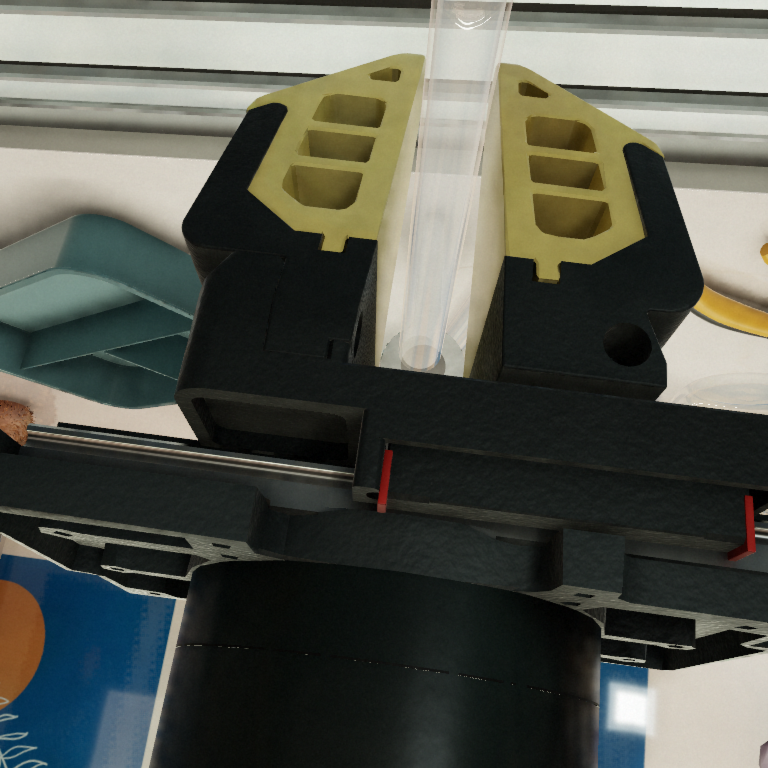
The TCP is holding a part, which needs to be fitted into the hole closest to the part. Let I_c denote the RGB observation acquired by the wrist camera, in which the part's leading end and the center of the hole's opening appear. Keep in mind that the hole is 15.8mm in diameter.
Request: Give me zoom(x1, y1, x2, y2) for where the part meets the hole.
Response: zoom(310, 260, 510, 460)
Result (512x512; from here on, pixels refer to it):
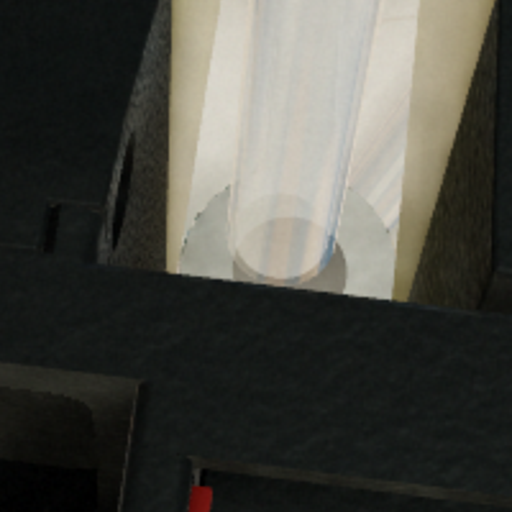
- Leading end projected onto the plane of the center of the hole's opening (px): (269, 297)

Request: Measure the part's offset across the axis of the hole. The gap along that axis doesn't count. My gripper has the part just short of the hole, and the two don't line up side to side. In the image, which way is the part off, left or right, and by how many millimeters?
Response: Left, 2.0 mm
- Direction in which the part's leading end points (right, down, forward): [-0.02, 0.37, 0.93]
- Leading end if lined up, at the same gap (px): (303, 207)
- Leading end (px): (281, 236)
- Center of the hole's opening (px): (289, 270)
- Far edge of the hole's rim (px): (300, 217)
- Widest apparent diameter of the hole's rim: 115 px
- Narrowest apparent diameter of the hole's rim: 108 px
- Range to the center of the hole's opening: 28.7 cm
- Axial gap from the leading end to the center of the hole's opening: 25.8 mm

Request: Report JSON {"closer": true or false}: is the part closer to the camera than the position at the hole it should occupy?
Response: {"closer": true}

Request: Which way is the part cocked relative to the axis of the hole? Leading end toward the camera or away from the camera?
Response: Toward
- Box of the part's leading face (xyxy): [227, 187, 335, 286]
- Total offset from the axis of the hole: 4.7 mm
